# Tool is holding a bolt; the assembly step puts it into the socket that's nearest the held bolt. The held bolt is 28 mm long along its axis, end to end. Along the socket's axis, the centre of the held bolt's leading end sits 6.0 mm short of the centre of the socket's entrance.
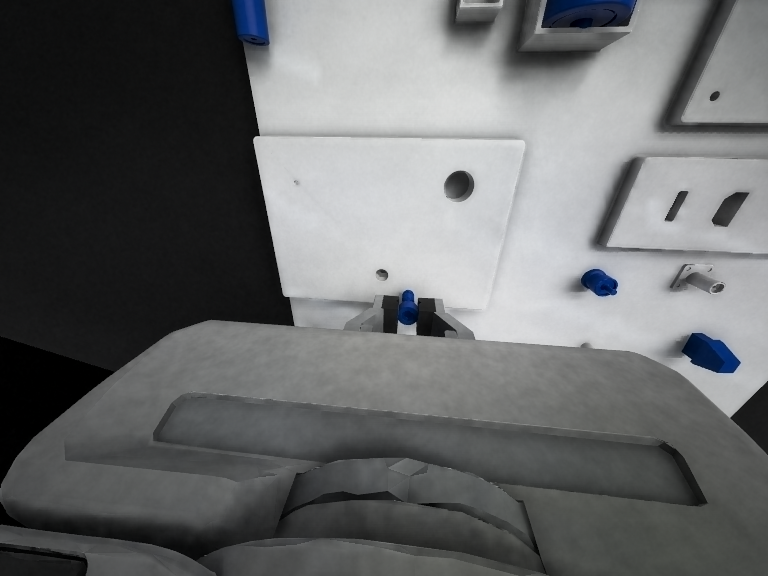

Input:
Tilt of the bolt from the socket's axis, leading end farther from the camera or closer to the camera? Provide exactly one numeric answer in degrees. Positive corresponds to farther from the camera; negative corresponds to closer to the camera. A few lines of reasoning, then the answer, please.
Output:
Leading end at [408, 295]
20 mm back along its center line: [407, 309]
If it were straight, that would be at [407, 310]
The difference has a component of 1.5 px closer to the camera
At about 1.37 px/mm, that's 1.5 / 1.37 = 1.1 mm
Its rear end leans asin(1.1 / 20) = 3° that way, so its leading end points farther from the camera
Final answer: 3

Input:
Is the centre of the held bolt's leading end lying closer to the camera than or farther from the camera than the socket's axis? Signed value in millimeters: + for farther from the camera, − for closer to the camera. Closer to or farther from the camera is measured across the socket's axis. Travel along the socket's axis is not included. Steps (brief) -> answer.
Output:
Leading end at [408, 295], socket at [381, 275]
Gap along the axis ≈ 6.0 mm
Pushed straight in, it lands at [408, 291]
Its miss has a component of 11.9 px farther from the camera
Scale that way ≈ 1.27 px/mm
Offset = 11.9 / 1.27 = 9.4 mm
Final answer: 9.4

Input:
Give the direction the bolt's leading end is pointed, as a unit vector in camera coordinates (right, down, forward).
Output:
[0.10, -0.41, 0.91]

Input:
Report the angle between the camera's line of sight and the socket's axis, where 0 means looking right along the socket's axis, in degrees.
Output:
26 degrees
